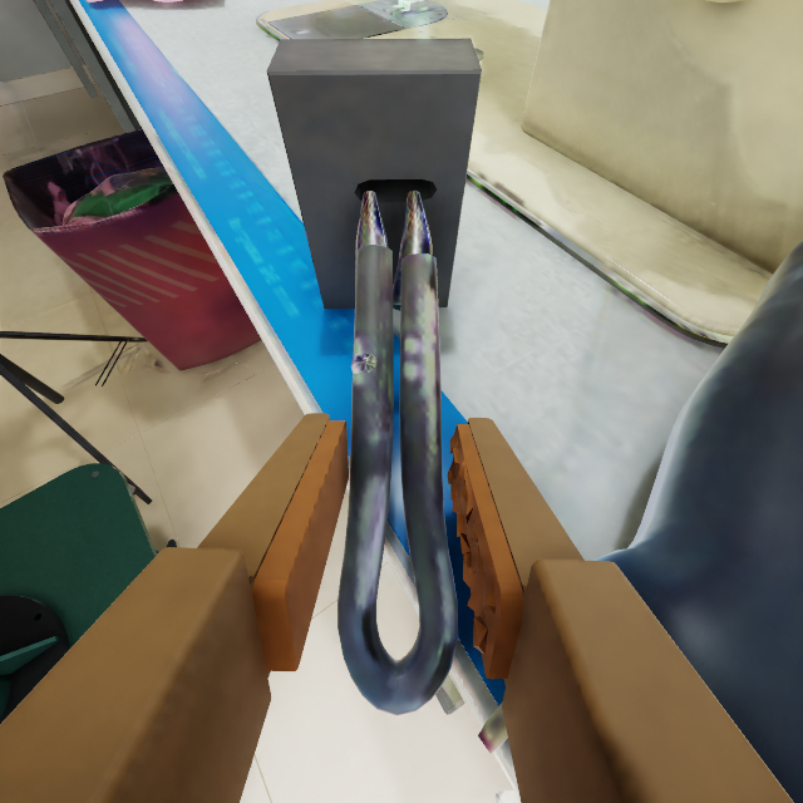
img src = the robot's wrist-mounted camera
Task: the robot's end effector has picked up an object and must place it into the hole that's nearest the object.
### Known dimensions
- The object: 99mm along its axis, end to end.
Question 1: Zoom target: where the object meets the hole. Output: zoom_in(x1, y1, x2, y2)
zoom_in(230, 50, 580, 400)
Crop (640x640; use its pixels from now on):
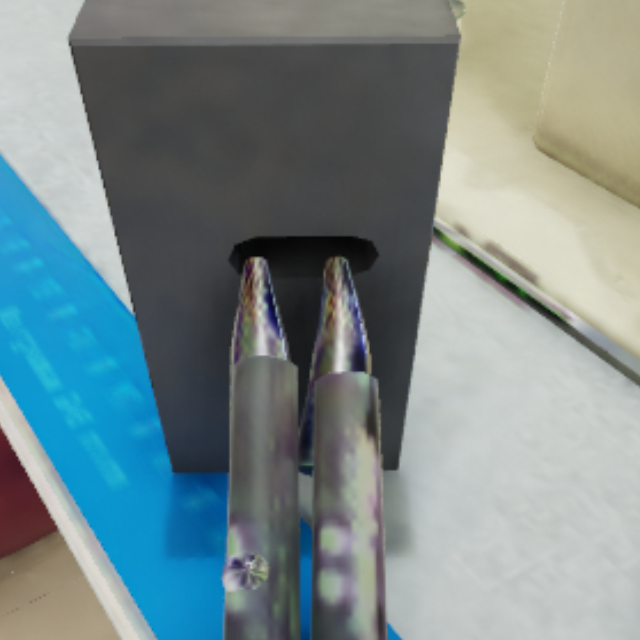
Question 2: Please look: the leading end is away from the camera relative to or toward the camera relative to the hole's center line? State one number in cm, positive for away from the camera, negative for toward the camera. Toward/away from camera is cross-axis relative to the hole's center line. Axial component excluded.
0.0
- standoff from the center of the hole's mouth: 0.1 cm
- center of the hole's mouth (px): x=303, y=258
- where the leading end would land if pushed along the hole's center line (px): x=296, y=254
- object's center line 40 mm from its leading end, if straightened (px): x=299, y=501
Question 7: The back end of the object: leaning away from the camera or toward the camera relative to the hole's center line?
away
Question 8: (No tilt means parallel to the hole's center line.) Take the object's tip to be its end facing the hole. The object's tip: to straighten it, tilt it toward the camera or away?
Away, by 18°.
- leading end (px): x=296, y=258
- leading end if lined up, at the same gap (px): x=303, y=261
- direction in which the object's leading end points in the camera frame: [-0.01, -0.97, 0.23]
